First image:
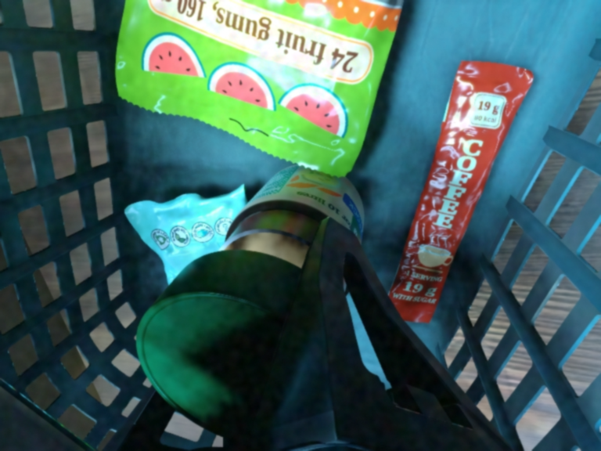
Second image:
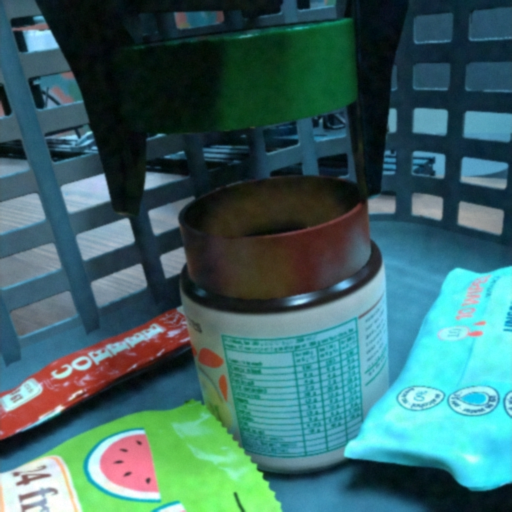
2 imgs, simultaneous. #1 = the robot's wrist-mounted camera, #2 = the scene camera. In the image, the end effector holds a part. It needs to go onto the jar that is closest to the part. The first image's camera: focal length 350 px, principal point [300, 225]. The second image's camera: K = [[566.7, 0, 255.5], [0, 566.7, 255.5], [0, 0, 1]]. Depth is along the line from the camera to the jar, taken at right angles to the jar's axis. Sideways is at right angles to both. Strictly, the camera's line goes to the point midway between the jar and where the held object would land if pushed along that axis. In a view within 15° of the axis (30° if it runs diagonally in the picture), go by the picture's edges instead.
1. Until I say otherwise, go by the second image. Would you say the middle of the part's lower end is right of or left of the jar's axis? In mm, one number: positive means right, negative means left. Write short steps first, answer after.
Leading end at [240, 108], jar at [271, 202]
Gap along the axis ≈ 30.1 mm
Pushed straight on, it lands at [254, 206]
Its miss has a component of 17.4 px left
Scale that way ≈ 3.21 px/mm
Offset = 17.4 / 3.21 = 5.4 mm
Answer: -5.4
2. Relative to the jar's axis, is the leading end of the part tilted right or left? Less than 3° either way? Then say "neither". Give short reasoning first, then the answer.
Leading end at [240, 108]
20 mm back along its center line: [231, 34]
If it were straight, that would be at [230, 34]
The difference has a component of 1.2 px right
At about 3.62 px/mm, that's 1.2 / 3.62 = 0.3 mm
Its tail end leans asin(0.3 / 20) = 1° that way, so its leading end points left
Answer: neither
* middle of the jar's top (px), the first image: [275, 289]
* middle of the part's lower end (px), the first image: [257, 331]
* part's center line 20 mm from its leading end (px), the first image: [234, 379]
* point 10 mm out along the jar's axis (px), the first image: [268, 304]
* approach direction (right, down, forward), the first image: [0.23, -0.45, 0.86]
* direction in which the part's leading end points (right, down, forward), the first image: [0.24, -0.46, 0.86]
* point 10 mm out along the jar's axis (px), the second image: [267, 171]
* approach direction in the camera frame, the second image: [0.13, 0.91, 0.39]
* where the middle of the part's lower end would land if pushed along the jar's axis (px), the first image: [281, 281]
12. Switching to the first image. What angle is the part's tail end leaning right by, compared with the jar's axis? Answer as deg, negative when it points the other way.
0
